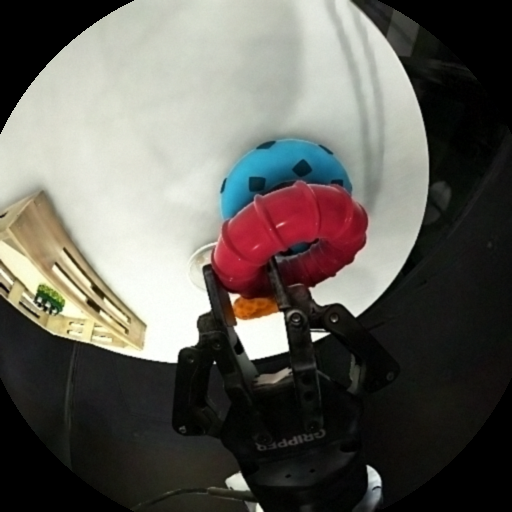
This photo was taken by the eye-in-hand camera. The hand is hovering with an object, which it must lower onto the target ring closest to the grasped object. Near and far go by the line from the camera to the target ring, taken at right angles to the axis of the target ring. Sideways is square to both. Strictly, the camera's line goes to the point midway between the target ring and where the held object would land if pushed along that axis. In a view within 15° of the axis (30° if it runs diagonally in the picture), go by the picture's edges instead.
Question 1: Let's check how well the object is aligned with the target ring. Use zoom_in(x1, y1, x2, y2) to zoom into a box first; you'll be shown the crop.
zoom_in(140, 110, 380, 350)
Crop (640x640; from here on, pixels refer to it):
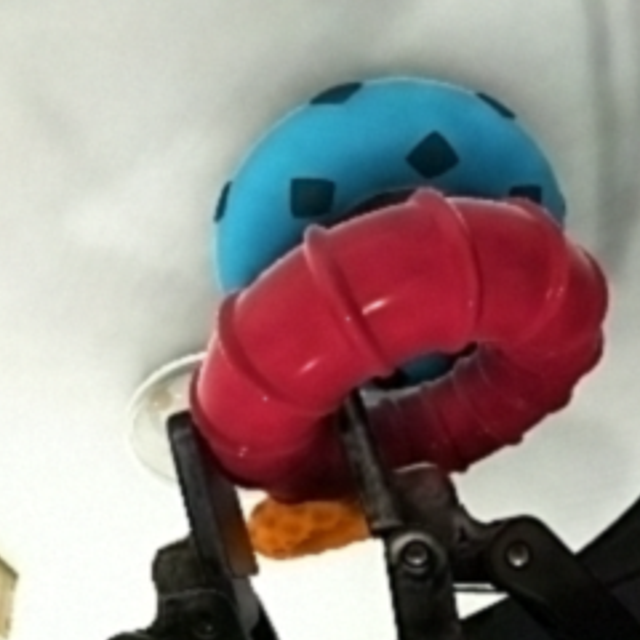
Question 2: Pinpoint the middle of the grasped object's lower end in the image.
(390, 332)
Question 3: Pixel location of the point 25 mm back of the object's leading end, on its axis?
(427, 422)
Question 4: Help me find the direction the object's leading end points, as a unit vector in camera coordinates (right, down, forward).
[-0.24, -0.82, 0.51]
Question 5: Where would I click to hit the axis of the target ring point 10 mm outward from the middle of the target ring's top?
(420, 314)
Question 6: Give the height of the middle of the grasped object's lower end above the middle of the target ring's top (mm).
11 mm
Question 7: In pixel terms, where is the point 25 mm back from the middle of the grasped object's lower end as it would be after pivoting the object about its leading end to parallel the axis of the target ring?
(414, 415)
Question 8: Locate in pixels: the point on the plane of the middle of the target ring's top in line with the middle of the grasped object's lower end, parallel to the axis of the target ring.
(380, 302)
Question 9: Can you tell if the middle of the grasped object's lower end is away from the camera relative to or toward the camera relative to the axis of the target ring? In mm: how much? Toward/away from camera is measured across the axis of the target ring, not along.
Away, 1 mm
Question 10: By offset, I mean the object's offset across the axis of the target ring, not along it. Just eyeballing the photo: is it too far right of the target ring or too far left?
It's too far left.
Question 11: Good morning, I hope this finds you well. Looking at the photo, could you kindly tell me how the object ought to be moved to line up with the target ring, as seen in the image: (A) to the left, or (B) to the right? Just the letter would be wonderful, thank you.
B
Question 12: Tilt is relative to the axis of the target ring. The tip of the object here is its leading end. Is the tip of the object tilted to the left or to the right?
The tip is tilted to the left.
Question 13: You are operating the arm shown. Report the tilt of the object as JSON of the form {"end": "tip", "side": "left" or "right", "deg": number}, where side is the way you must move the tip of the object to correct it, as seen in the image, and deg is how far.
{"end": "tip", "side": "right", "deg": 5}
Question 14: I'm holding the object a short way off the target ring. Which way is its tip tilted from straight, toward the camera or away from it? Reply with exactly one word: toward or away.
toward
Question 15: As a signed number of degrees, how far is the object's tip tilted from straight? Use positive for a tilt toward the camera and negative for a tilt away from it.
+11°
